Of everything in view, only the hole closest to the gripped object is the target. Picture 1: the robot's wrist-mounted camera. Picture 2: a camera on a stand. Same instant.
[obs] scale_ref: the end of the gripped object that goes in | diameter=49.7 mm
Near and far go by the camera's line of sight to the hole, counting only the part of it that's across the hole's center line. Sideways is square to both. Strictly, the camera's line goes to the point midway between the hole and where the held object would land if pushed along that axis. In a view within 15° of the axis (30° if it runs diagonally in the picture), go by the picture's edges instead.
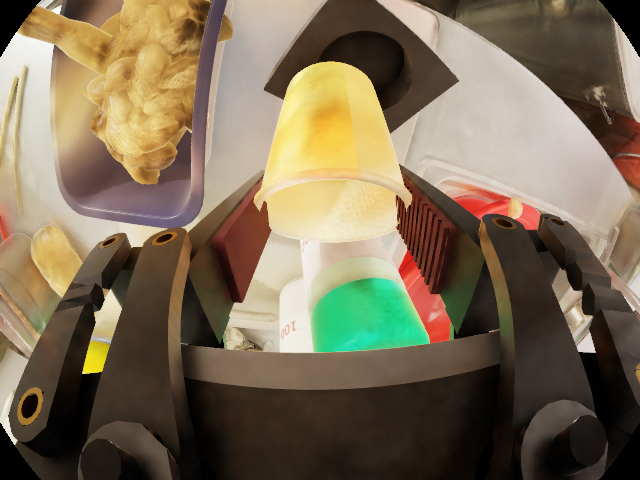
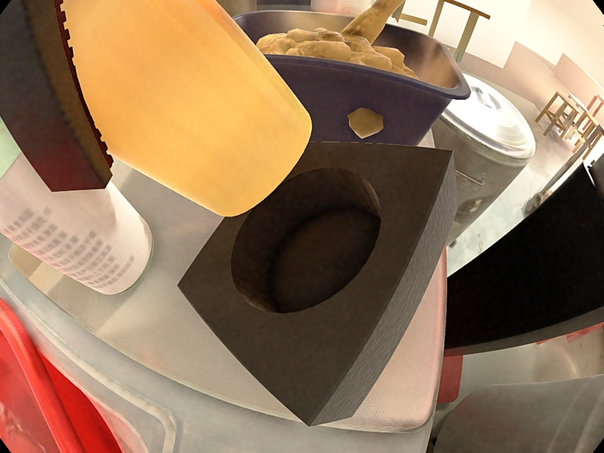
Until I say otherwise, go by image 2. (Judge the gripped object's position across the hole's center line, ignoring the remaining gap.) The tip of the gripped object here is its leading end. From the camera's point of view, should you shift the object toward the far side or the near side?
The near side
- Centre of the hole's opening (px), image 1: (365, 75)
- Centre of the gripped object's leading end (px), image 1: (330, 95)
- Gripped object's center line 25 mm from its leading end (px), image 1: (331, 128)
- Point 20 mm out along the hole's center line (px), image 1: (368, 91)
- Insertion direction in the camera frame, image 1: [0.04, -0.89, 0.46]
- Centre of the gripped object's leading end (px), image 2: (260, 161)
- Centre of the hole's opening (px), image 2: (296, 229)
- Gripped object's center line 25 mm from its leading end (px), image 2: (205, 114)
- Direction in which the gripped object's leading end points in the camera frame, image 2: [0.62, 0.48, 0.63]
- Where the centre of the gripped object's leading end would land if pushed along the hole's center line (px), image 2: (286, 193)
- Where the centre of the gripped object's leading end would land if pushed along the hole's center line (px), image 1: (331, 81)
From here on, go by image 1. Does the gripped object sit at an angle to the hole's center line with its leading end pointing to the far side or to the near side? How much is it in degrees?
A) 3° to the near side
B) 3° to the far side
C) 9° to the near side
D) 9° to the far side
C
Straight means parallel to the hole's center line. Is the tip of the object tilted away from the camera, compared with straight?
No
